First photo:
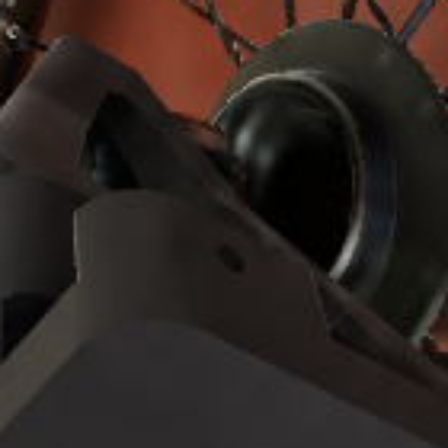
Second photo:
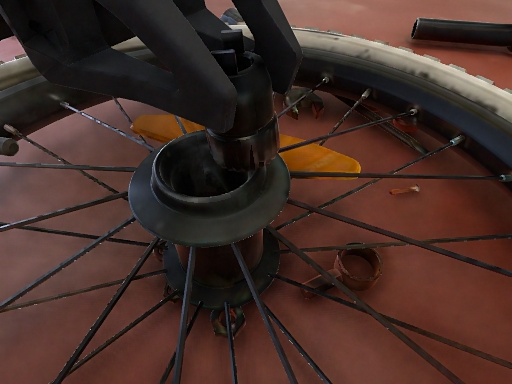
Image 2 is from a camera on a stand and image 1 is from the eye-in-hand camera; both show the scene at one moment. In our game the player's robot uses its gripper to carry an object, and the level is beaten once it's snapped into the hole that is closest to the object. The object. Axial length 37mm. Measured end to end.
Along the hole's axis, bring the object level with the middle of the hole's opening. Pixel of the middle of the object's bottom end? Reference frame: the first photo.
[209, 194]

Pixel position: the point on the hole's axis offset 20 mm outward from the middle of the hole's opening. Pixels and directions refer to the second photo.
[200, 109]

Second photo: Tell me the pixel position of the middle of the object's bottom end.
[246, 151]

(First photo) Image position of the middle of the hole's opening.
[267, 194]

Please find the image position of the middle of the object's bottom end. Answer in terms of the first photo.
[195, 192]

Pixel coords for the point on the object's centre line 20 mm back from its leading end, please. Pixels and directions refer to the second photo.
[237, 99]

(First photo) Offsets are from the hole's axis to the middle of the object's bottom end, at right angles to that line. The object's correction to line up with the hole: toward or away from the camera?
Toward

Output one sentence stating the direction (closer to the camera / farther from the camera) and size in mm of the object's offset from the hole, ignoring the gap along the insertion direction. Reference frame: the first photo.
The object is 13.4 mm farther from the camera.

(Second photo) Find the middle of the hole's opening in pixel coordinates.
[207, 159]

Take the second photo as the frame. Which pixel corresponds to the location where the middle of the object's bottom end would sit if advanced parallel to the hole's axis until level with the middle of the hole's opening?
[246, 158]

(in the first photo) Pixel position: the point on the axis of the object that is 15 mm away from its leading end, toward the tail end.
[129, 179]

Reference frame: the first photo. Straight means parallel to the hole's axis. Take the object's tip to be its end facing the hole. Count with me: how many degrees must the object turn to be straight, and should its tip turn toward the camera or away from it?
6 degrees, toward the camera.

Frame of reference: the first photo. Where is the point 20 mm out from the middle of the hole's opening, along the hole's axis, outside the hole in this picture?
[167, 174]
